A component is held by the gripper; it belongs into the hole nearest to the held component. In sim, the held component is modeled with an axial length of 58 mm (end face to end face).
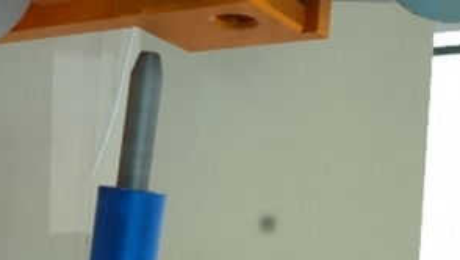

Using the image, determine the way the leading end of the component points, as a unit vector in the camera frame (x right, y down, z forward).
[0.13, -0.98, -0.12]
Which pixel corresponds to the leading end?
[150, 52]
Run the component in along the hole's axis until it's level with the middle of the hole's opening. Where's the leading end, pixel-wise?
[151, 33]
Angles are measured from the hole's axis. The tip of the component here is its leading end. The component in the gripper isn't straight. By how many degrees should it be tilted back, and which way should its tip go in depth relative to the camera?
7°, tip away from the camera
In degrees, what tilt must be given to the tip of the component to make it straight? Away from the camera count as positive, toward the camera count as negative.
+7°
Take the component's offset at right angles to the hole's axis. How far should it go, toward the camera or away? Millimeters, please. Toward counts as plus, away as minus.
+12.0 mm
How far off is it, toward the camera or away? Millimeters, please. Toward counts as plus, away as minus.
-12.0 mm
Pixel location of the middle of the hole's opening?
[234, 21]
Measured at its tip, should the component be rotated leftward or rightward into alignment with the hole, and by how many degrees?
Leftward, 3°
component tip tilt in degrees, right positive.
3
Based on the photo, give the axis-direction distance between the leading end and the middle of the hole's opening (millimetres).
3.4
